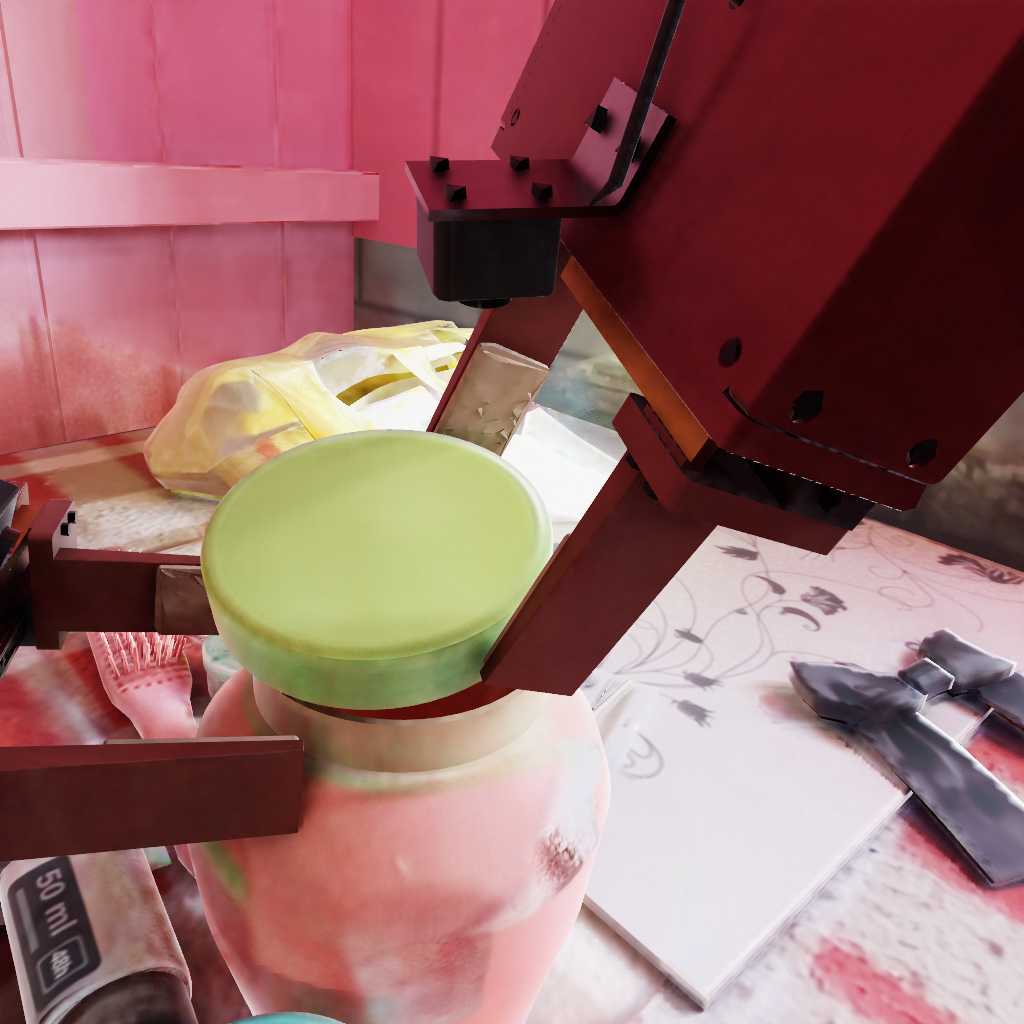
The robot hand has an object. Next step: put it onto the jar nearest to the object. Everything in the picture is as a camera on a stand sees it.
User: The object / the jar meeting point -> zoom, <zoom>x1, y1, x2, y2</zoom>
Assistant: <zoom>20, 300, 640, 920</zoom>
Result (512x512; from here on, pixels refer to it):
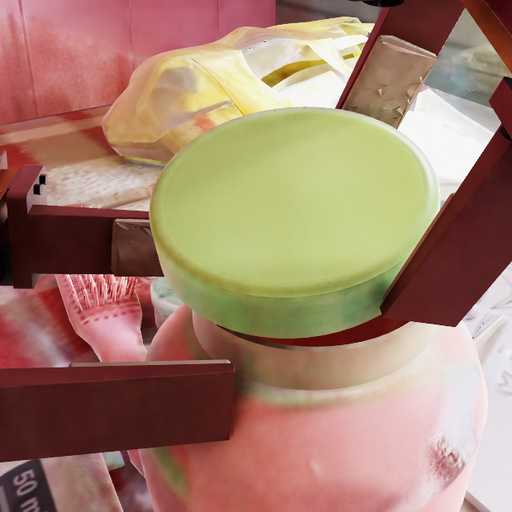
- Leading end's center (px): (301, 225)
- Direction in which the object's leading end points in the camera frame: [-0.04, 0.76, 0.65]
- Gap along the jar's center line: 16.9 mm
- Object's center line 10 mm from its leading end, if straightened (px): (301, 196)
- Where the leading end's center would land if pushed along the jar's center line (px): (300, 272)
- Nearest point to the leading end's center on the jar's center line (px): (320, 225)
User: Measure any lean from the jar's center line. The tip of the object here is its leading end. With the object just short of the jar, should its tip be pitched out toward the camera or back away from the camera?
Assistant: Out toward the camera
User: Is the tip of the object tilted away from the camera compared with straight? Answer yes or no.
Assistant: yes
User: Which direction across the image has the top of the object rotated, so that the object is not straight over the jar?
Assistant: Left
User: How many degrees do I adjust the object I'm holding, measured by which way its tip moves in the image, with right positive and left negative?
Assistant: -4°
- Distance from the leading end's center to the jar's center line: 5.7 mm
